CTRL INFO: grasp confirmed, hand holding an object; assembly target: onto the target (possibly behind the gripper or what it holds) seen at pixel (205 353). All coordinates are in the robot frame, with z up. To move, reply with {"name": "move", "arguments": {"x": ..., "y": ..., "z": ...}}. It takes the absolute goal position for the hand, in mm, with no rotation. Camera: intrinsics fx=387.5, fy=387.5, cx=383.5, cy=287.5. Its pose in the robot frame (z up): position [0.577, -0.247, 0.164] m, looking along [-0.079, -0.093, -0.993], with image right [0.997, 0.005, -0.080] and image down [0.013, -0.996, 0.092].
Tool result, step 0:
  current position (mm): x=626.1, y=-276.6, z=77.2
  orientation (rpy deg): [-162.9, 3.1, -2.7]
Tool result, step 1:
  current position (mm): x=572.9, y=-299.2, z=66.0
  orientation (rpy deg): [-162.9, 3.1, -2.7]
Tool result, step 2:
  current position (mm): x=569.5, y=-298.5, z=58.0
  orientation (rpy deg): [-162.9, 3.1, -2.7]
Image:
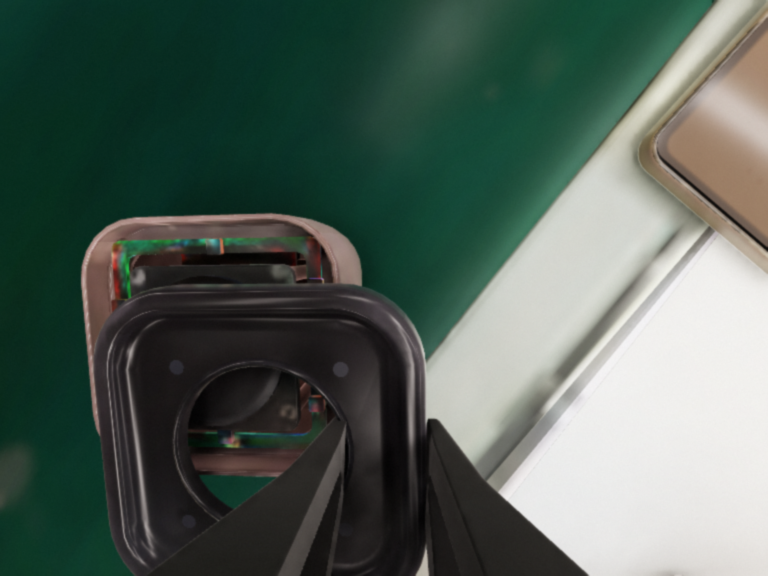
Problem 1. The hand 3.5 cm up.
{"name": "move", "arguments": {"x": 569.5, "y": -298.5, "z": 93.0}}
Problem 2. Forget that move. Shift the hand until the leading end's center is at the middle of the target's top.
{"name": "move", "arguments": {"x": 547.6, "y": -275.9, "z": 50.1}}
